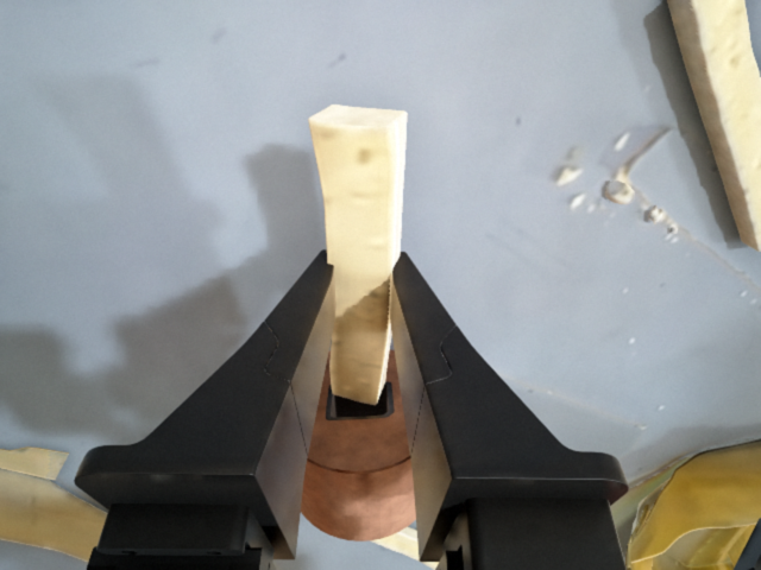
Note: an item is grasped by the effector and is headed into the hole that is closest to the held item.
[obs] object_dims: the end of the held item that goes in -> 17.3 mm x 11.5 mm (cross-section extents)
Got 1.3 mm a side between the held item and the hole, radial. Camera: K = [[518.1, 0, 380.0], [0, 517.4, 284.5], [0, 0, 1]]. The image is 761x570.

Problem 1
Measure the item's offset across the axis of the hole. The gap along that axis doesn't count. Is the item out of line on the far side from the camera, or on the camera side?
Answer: On the far side from the camera, 1 mm.
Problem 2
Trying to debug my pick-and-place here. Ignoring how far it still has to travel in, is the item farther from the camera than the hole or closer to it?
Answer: Farther
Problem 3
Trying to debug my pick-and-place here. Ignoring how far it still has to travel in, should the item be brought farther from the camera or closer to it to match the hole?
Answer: Closer
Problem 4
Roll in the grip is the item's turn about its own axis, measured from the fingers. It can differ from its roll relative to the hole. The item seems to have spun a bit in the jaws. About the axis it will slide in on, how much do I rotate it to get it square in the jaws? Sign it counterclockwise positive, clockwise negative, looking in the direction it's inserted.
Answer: 17.0°
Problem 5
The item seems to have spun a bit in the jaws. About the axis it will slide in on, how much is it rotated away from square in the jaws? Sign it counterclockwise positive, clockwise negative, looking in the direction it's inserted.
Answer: -17.0°
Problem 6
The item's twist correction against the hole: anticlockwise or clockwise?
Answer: The twist correction is anticlockwise.
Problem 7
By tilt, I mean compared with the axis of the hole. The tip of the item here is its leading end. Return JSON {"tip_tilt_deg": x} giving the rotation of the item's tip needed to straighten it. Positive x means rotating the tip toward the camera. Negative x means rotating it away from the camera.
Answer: {"tip_tilt_deg": 8.6}
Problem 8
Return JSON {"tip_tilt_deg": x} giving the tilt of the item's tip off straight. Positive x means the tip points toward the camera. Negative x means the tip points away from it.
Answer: {"tip_tilt_deg": -8.6}
